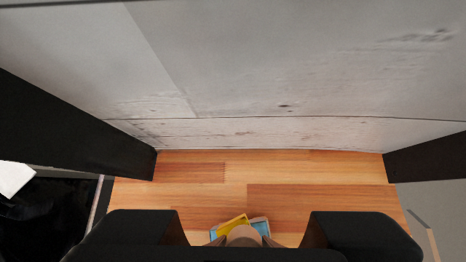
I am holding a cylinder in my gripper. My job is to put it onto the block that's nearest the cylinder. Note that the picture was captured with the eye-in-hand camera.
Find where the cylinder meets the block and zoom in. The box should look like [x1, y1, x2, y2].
[220, 162, 320, 262]
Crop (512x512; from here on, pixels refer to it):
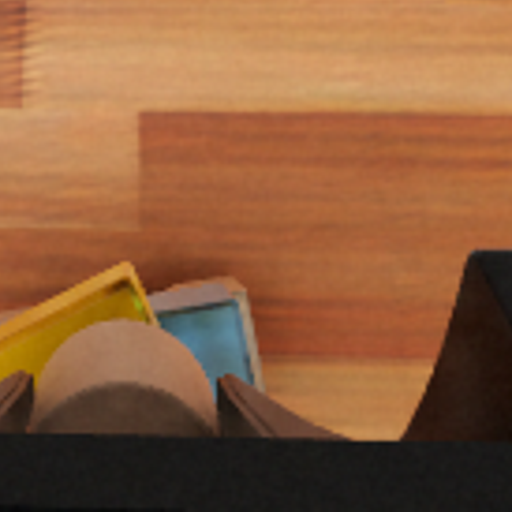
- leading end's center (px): (124, 416)
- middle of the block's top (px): (89, 400)
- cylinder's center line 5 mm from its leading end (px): (124, 428)
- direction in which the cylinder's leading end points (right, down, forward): [0.06, 0.20, 0.98]
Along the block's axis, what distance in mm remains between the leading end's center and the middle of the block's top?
Hard to tell when looking along the axis: about 0 to 18 mm. A look from the side would settle it.
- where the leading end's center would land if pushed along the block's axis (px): (124, 402)
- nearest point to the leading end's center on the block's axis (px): (86, 415)
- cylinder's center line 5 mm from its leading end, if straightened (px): (124, 424)
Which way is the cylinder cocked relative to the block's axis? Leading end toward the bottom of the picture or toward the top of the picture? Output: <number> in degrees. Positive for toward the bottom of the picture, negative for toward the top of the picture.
-7
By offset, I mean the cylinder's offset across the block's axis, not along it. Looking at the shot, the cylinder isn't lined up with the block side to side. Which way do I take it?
Left
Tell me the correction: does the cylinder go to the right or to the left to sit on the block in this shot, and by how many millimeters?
To the left, 5.9 millimeters
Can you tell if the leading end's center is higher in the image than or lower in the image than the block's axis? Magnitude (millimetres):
lower, 0.1 mm
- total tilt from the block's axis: 7 degrees
